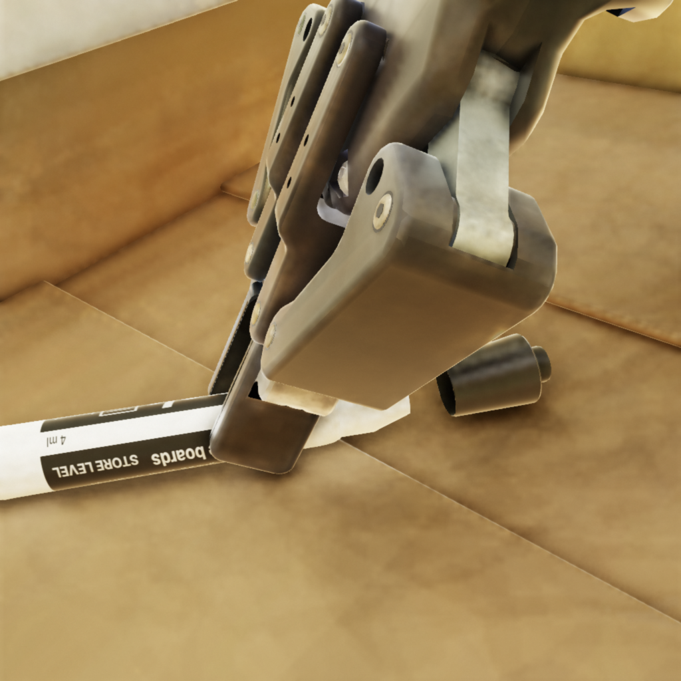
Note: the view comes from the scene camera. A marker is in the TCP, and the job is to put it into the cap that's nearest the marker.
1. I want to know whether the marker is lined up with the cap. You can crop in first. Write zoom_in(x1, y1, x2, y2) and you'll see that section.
zoom_in(280, 280, 490, 490)
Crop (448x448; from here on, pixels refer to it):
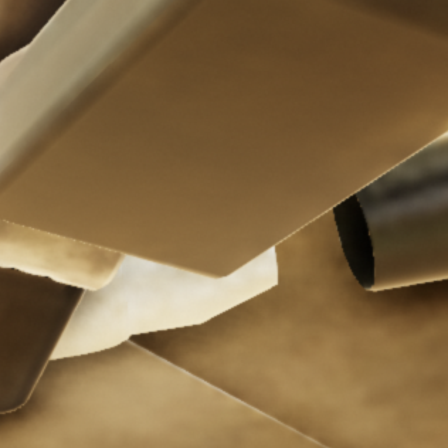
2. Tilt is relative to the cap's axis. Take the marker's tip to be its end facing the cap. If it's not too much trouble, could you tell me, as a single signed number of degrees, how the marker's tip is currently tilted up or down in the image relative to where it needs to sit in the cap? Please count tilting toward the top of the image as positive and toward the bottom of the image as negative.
-5.6°
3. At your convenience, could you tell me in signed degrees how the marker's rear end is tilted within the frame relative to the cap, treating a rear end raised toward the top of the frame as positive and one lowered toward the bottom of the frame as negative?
+5.6°
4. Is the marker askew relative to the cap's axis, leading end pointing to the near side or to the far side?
Near side
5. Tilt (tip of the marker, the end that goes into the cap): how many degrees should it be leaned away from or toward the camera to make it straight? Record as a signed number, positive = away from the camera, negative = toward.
5.1°
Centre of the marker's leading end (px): (271, 252)
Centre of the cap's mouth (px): (354, 231)
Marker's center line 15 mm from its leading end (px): (150, 271)
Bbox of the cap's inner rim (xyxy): [333, 174, 376, 288]
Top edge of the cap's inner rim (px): (339, 174)
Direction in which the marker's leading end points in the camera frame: [0.99, -0.15, 0.05]
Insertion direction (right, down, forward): [0.96, -0.24, 0.15]
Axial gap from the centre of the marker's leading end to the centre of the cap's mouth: 1.09 cm
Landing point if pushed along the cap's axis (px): (355, 230)
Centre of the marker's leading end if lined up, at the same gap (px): (270, 253)
